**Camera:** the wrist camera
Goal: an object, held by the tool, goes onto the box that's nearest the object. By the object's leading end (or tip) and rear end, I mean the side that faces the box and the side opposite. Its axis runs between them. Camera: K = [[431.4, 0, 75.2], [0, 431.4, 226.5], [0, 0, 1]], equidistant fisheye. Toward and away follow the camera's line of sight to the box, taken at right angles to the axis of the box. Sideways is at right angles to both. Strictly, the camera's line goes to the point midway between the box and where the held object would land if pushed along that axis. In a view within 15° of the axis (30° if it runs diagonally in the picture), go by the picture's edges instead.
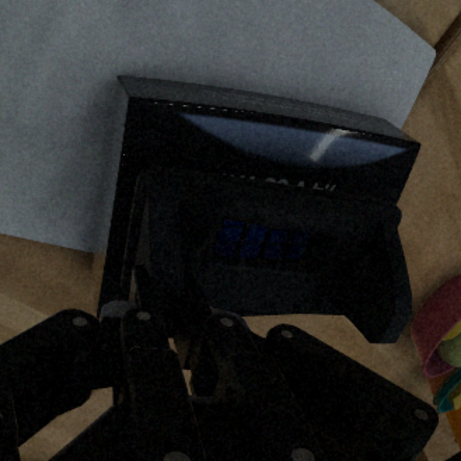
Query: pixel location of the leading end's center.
(266, 245)
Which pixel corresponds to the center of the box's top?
(271, 233)
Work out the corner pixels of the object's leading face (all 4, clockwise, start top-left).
(139, 161), (400, 202), (348, 306), (116, 289)
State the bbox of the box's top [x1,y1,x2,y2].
[97, 98, 422, 319]
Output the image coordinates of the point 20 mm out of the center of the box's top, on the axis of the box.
(286, 257)
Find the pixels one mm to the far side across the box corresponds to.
1.3
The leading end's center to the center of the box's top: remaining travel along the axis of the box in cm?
1.9 cm
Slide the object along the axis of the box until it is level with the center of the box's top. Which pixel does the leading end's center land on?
(252, 222)
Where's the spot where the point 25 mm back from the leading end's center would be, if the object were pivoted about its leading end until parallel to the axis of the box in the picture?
(287, 279)
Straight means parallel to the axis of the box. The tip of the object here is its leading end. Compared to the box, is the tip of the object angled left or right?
Right.
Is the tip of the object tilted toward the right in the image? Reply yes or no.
yes
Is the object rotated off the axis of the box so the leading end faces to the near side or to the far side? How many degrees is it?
6° to the far side
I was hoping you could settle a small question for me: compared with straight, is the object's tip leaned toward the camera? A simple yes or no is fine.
No
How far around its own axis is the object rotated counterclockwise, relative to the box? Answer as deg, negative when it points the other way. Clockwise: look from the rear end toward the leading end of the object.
0
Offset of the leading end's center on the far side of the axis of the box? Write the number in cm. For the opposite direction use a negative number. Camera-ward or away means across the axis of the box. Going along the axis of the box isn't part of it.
-1.4
